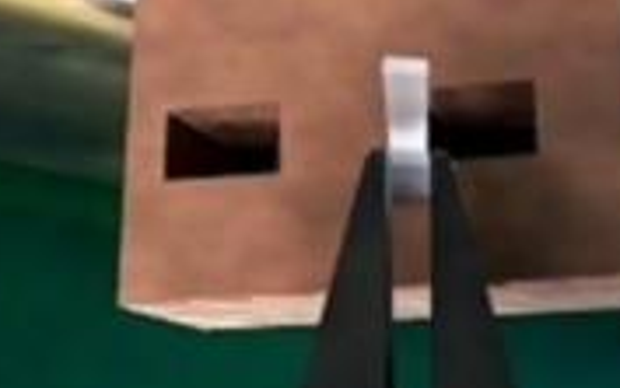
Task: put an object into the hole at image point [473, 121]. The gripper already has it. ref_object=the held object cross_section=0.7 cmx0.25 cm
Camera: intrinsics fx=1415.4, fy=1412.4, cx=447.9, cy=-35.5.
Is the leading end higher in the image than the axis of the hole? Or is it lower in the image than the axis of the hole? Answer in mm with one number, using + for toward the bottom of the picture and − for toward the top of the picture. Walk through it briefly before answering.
Leading end at [410, 193], hole at [473, 121]
Gap along the axis ≈ 4.4 mm
Pushed straight in, it lands at [422, 202]
Its miss has a component of 78.9 px toward the bottom of the picture
Scale that way ≈ 11.0 px/mm
Offset = 78.9 / 11.0 = 7.2 mm
So: 7.2
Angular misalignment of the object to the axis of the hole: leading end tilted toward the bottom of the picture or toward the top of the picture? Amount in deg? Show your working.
Leading end at [410, 193]
20 mm back along its center line: [406, 114]
If it were straight, that would be at [343, 141]
The difference has a component of 25.0 px toward the top of the picture
At about 13.33 px/mm, that's 25.0 / 13.33 = 1.9 mm
Its back end leans asin(1.9 / 20) = 5° that way, so its leading end points toward the bottom of the picture
So: down, 5°
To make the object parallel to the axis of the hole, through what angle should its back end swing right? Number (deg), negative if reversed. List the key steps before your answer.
Leading end at [410, 193]
20 mm back along its center line: [406, 114]
If it were straight, that would be at [343, 141]
The difference has a component of 60.4 px right
At about 13.19 px/mm, that's 60.4 / 13.19 = 4.6 mm
Its back end leans asin(4.6 / 20) = 13° that way, so its leading end points left
So: -13
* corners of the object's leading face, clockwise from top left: [371, 176], [452, 181], [450, 209], [368, 204]
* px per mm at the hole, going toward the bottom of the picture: 10.8
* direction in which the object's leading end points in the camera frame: [-0.01, 0.43, 0.90]
